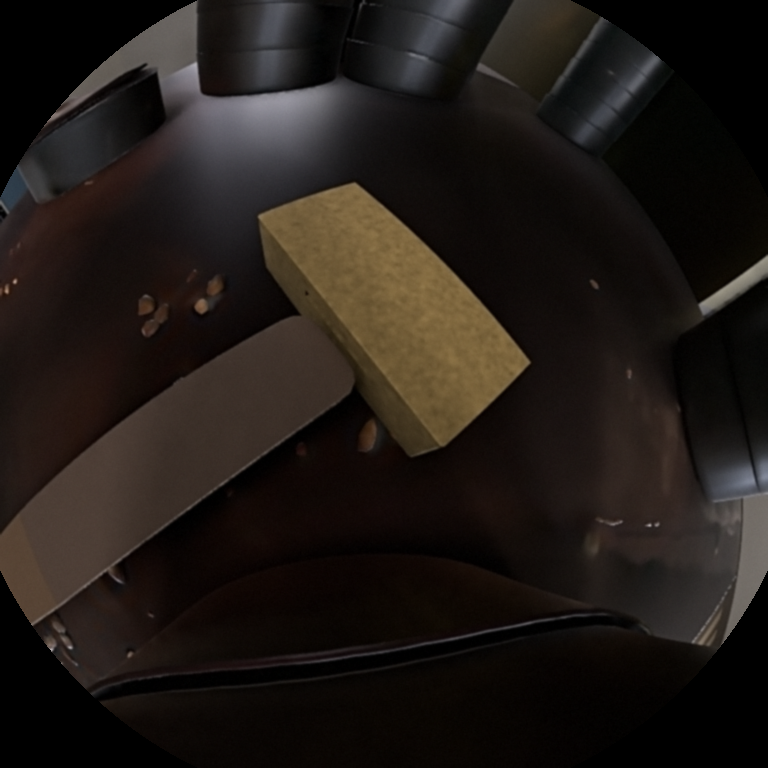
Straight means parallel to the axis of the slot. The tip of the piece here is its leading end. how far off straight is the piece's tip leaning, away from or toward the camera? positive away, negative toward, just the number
+5°
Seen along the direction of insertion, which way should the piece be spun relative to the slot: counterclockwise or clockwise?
It should be spun clockwise.
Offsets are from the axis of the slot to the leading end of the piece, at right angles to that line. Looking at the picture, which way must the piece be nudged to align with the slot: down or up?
Up
